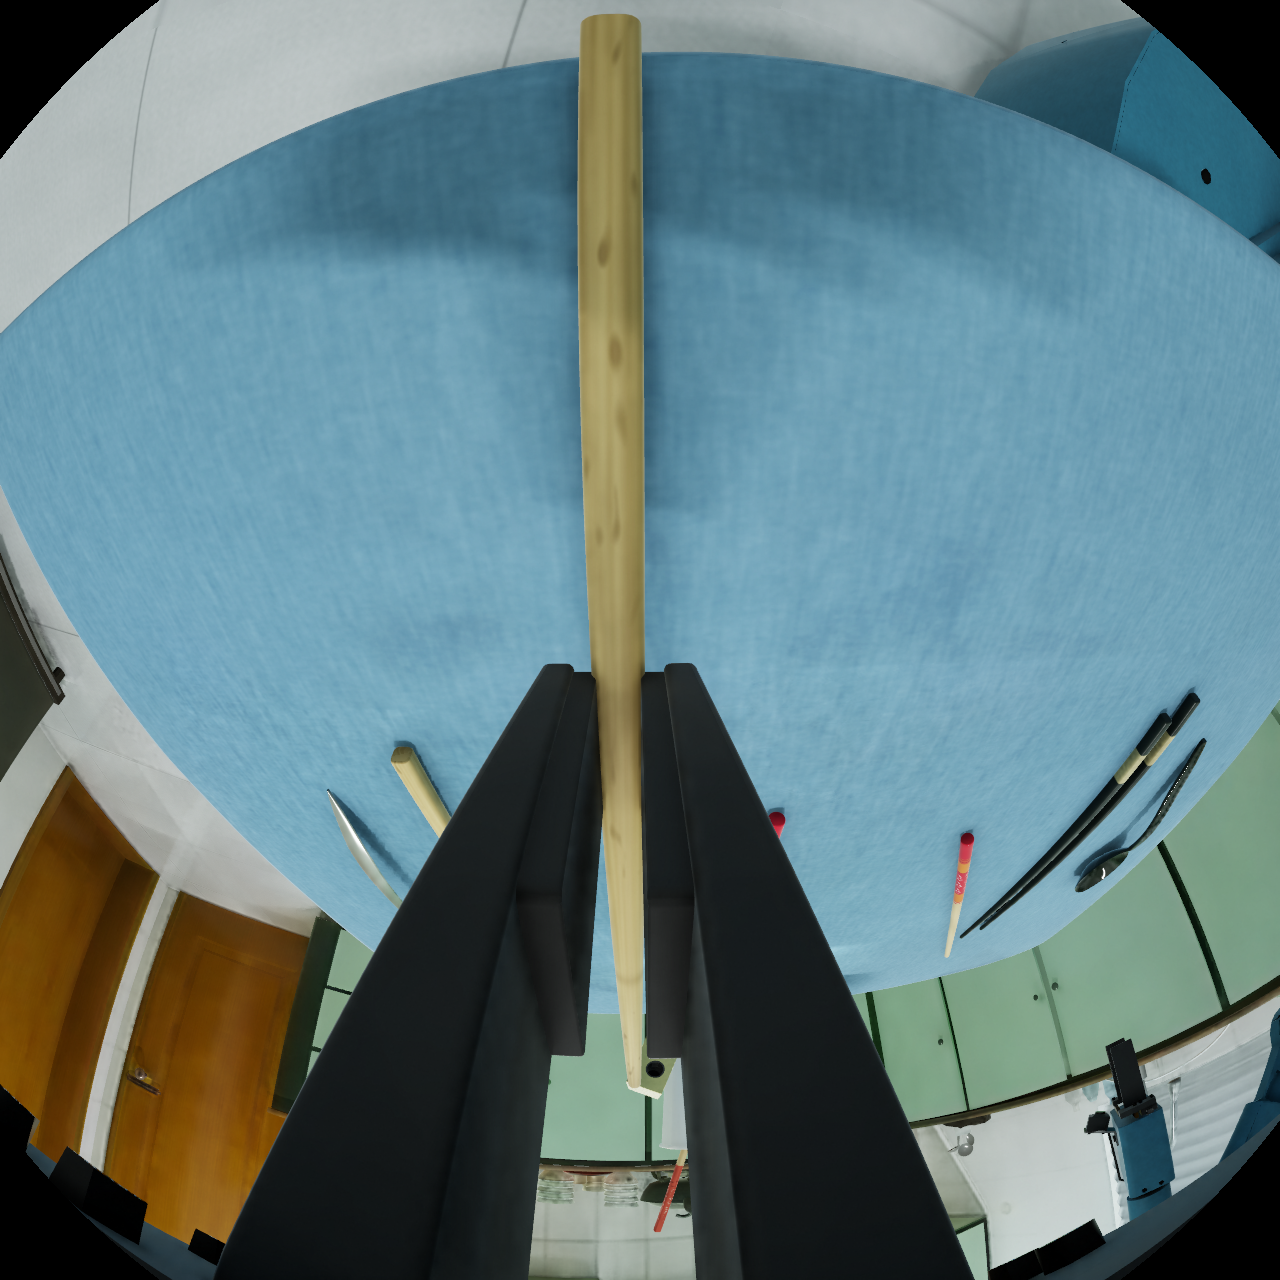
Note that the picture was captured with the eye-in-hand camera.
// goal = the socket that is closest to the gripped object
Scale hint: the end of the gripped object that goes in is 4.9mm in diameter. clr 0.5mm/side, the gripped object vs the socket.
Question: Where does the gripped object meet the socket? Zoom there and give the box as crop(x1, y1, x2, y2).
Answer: crop(580, 1040, 680, 1140)
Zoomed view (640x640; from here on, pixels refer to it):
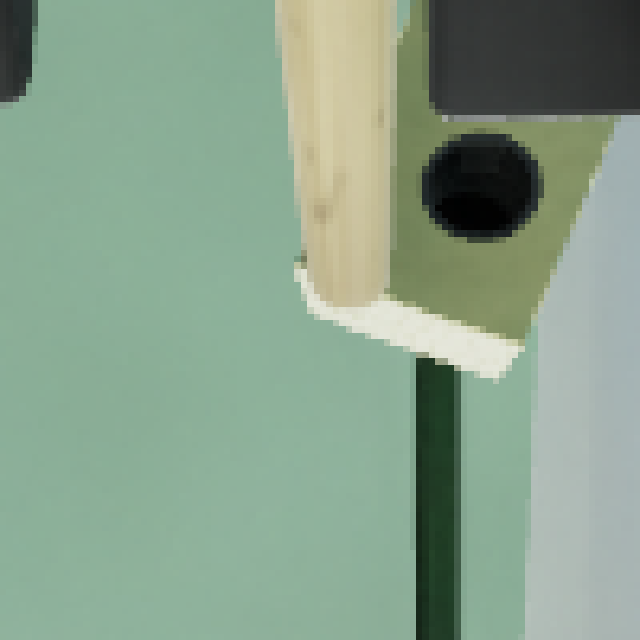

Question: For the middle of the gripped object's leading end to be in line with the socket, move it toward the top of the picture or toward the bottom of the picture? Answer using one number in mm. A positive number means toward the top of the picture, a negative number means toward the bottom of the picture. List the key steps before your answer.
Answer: Leading end at (349, 279), socket at (481, 186)
Gap along the axis ≈ 32.1 mm
Pushed straight in, it lands at (354, 312)
Its miss has a component of 125.3 px toward the bottom of the picture
Scale that way ≈ 15.82 px/mm
Offset = 125.3 / 15.82 = 7.9 mm
Answer: 7.9

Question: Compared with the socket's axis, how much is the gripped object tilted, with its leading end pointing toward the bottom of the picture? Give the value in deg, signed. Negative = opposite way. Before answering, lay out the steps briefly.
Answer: Leading end at (349, 279)
20 mm back along its center line: (342, 143)
If it were straight, that would be at (344, 252)
The difference has a component of 110.4 px toward the top of the picture
At about 20.58 px/mm, that's 110.4 / 20.58 = 5.4 mm
Its rear end leans asin(5.4 / 20) = 16° that way, so its leading end points toward the bottom of the picture
Answer: 16

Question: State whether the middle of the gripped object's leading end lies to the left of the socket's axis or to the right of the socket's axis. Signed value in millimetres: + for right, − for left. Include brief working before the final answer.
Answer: Leading end at (349, 279), socket at (481, 186)
Gap along the axis ≈ 32.1 mm
Pushed straight in, it lands at (354, 312)
Its miss has a component of 127.2 px left
Scale that way ≈ 17.67 px/mm
Offset = 127.2 / 17.67 = 7.2 mm
Answer: -7.2

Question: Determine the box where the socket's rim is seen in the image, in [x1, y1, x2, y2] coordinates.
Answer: [430, 140, 533, 232]

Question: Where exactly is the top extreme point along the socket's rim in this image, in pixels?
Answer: (481, 140)

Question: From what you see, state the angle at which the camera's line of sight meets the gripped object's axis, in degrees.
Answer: 19 degrees
